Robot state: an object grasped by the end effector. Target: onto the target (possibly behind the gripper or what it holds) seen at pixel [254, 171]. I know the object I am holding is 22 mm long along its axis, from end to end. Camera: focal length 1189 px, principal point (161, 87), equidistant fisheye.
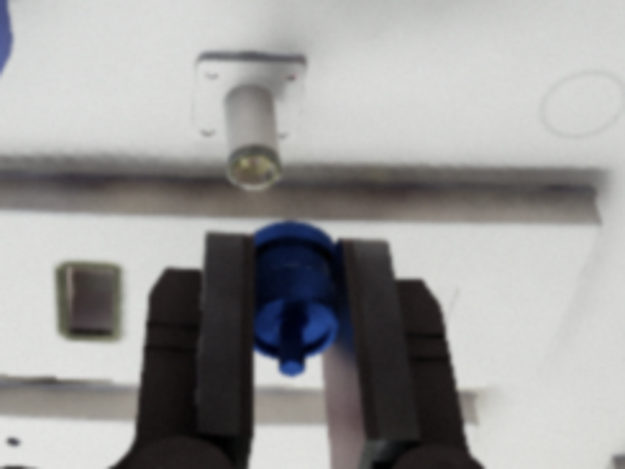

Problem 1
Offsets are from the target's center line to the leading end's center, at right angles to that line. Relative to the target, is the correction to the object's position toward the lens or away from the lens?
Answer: Toward the lens

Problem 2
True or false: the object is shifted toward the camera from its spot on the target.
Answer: False

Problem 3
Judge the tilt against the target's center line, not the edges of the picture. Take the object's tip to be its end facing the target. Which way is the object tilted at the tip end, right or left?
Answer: Right

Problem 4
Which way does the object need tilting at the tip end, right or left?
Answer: Left

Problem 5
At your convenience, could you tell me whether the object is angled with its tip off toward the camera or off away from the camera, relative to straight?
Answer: Away

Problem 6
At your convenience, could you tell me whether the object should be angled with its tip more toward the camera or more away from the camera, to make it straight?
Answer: Toward

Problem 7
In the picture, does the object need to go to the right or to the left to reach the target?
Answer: It needs to go to the left.

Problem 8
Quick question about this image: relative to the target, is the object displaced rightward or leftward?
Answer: It's displaced rightward.
